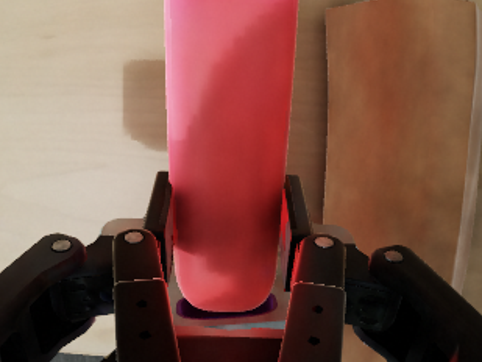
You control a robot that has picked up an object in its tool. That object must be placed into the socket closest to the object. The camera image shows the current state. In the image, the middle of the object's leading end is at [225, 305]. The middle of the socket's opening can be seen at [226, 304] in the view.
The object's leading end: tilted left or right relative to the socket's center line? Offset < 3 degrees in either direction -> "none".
Left

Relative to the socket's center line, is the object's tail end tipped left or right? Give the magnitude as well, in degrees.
5 degrees right

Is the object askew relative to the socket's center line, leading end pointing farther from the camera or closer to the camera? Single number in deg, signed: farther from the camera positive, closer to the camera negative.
+3

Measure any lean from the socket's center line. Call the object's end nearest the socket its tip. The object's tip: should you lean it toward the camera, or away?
toward

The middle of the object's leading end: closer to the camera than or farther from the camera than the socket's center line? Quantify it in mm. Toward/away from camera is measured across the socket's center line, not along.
6.5 mm closer

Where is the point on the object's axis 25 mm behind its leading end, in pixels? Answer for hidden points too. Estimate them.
[227, 244]

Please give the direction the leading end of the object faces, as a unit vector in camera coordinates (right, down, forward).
[-0.01, 0.94, 0.34]

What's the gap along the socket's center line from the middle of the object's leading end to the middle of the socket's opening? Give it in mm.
3.6 mm

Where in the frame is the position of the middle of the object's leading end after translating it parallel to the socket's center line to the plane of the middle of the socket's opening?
[226, 313]

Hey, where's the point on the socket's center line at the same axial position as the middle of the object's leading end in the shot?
[226, 296]
